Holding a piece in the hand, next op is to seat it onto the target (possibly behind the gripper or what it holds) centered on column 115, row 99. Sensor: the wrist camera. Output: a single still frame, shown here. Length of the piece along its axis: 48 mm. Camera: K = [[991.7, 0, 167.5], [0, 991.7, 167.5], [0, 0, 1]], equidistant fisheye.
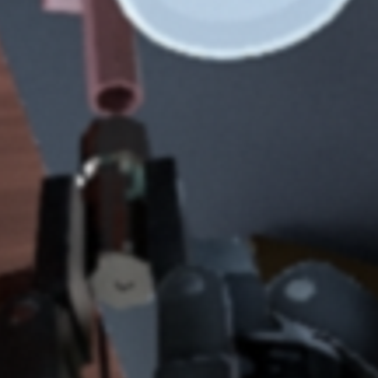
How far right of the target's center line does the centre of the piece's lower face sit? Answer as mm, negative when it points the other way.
-1.0

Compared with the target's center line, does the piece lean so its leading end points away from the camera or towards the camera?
Away

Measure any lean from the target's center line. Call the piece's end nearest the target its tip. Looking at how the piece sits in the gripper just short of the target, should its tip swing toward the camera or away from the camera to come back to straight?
Its tip should swing 15° toward the camera.

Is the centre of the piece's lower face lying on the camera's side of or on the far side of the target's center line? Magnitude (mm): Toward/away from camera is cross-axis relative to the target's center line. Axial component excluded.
Far side, 4.0 mm

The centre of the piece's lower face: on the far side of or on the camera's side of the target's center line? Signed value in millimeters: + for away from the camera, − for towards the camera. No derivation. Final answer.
4.0
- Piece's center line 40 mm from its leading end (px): (122, 257)
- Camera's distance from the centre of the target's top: 23.9 cm
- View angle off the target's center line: 49°
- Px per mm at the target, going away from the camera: 2.7
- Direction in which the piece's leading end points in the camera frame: [-0.08, -0.61, 0.79]
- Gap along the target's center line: 9.9 mm
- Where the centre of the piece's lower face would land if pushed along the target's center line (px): (112, 110)
